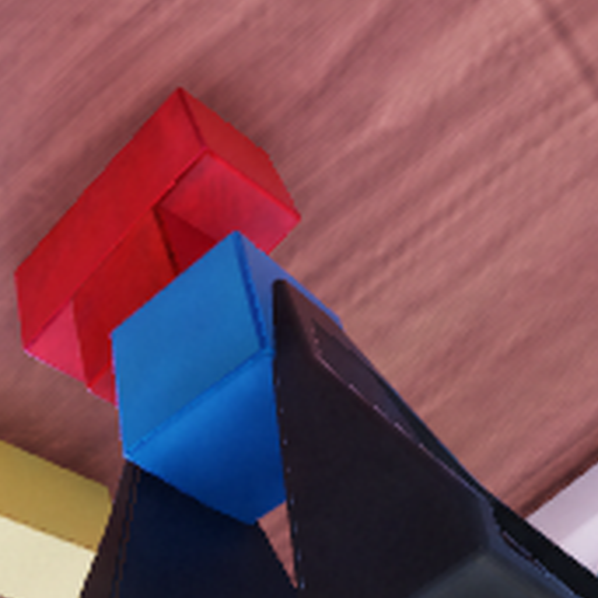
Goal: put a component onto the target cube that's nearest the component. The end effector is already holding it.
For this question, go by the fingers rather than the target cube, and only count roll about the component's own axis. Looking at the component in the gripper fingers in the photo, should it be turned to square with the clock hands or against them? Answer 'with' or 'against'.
against
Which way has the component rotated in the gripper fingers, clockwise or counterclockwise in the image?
Clockwise
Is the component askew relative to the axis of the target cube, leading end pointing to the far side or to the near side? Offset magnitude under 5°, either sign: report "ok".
ok
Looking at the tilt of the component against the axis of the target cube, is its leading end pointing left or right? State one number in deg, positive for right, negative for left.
+5
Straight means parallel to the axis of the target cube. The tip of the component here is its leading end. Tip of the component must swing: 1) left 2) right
1
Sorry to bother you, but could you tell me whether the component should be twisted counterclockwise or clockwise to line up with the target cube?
Counterclockwise
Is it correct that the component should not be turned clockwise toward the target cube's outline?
Yes
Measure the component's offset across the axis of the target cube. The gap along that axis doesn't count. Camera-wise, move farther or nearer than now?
Farther
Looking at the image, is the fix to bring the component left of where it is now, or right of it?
The fix is to bring it left.
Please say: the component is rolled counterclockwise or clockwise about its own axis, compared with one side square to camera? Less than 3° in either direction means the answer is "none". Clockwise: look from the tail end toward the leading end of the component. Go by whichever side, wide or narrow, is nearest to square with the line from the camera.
Counterclockwise
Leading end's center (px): (225, 323)
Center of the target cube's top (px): (193, 372)
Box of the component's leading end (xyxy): [106, 225, 340, 407]
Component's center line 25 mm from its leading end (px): (249, 429)
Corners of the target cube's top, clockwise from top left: (185, 282), (301, 353), (201, 450), (82, 391)
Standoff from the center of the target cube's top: 7 mm
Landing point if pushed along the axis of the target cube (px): (217, 301)
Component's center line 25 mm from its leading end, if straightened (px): (263, 422)
